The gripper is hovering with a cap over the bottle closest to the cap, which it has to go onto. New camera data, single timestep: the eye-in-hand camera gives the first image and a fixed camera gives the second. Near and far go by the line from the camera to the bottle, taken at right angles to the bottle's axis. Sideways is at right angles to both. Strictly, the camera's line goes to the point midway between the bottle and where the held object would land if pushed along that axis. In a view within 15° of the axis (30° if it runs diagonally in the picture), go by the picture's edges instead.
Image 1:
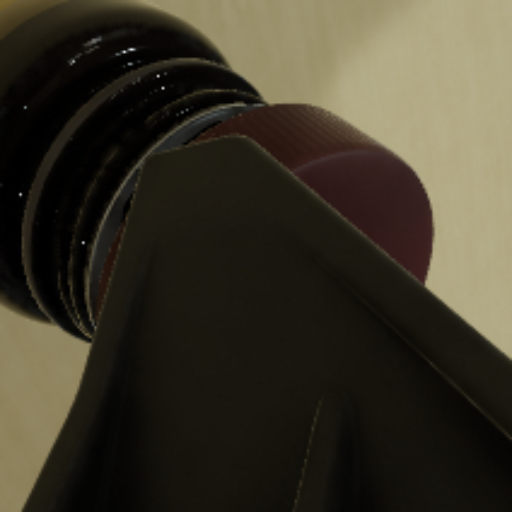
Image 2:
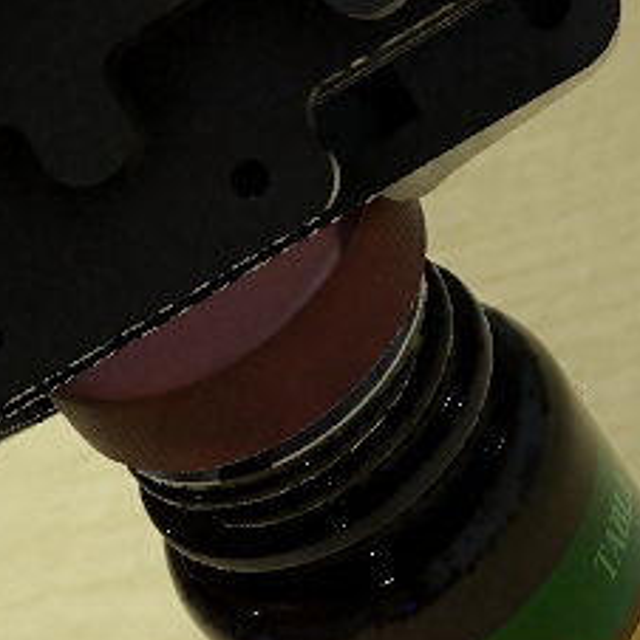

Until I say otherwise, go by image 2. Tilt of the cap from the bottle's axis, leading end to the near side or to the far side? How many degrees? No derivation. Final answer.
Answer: Far side, 4°
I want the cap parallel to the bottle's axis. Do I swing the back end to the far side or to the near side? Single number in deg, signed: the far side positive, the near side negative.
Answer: 4
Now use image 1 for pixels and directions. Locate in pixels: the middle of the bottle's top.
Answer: (216, 245)
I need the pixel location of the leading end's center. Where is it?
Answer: (244, 260)
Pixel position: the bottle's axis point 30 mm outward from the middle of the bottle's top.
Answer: (404, 375)
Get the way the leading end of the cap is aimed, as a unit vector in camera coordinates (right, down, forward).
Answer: [-0.55, -0.41, 0.73]
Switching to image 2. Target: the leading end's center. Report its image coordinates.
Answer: (239, 301)
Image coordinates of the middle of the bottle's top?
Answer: (256, 335)
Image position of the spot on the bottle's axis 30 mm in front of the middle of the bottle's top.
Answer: (100, 130)
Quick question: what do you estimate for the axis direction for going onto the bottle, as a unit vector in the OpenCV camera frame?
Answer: [0.48, 0.61, 0.63]
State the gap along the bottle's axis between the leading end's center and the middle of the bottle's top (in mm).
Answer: 4.4 mm
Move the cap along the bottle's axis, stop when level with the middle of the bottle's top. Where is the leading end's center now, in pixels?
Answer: (260, 329)
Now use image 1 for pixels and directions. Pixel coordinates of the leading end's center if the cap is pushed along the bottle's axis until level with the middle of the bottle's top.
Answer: (221, 244)
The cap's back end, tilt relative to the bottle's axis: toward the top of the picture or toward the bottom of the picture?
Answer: Down
